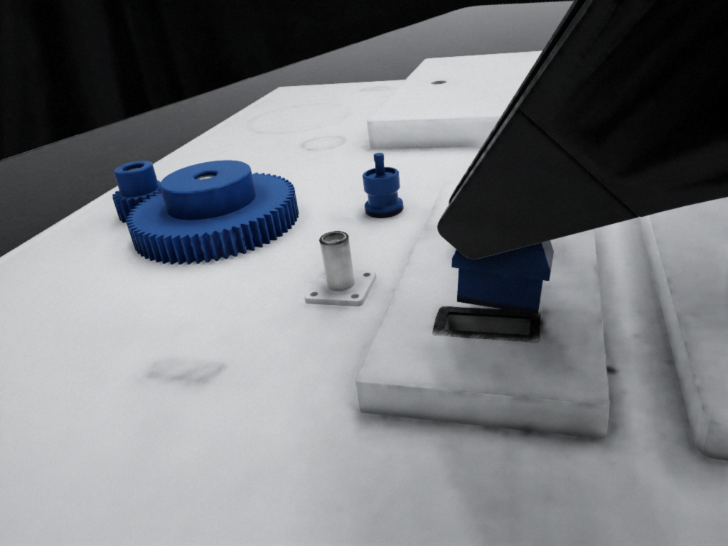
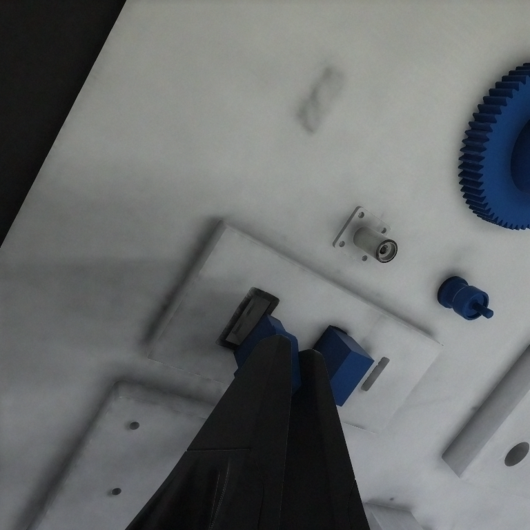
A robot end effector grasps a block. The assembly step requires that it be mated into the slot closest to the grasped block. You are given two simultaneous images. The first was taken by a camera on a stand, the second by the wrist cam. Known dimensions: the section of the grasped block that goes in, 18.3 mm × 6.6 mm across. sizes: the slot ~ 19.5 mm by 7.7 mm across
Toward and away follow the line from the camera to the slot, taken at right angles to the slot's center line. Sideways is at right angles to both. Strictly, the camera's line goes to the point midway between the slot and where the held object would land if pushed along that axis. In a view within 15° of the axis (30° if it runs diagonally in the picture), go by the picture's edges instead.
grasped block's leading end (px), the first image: [498, 300]
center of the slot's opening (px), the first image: [486, 322]
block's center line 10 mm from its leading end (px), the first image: [502, 263]
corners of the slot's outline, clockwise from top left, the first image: [447, 311], [531, 316], [529, 335], [442, 329]
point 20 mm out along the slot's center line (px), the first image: [485, 245]
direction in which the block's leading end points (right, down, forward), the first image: [0.03, 0.86, 0.51]
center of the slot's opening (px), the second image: [248, 321]
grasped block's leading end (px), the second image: [256, 336]
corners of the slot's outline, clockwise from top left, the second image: [254, 294], [272, 302], [242, 347], [224, 340]
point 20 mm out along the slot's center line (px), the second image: [267, 354]
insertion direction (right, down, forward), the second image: [-0.33, -0.38, 0.87]
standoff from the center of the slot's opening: 4.1 mm
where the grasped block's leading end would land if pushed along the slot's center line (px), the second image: [252, 330]
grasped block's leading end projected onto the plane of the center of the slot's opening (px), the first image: [498, 315]

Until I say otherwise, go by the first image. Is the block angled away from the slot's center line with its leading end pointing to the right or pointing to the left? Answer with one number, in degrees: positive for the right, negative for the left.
-5

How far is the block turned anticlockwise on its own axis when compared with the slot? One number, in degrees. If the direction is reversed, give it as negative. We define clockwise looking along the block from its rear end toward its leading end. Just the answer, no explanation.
-3

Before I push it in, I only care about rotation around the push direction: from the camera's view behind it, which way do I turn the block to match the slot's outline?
Counterclockwise

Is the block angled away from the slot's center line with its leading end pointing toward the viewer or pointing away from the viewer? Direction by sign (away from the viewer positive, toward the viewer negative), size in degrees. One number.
1

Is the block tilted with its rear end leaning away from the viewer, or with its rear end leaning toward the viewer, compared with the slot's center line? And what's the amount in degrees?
1° toward

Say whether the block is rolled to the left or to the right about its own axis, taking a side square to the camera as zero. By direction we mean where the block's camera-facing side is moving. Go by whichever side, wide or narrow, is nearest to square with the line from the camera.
left

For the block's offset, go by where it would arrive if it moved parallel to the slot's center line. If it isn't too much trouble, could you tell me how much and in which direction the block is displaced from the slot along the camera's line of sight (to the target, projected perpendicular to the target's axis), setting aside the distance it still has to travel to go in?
3.2 mm away from the camera

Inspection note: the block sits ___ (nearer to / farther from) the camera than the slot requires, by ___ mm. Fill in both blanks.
Farther from, 3.2 mm

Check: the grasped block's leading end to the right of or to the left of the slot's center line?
right

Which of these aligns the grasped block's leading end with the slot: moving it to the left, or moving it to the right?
left

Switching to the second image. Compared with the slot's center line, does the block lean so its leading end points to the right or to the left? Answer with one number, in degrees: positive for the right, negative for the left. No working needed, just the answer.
5

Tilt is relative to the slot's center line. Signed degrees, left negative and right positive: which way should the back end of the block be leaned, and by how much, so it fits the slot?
+5°
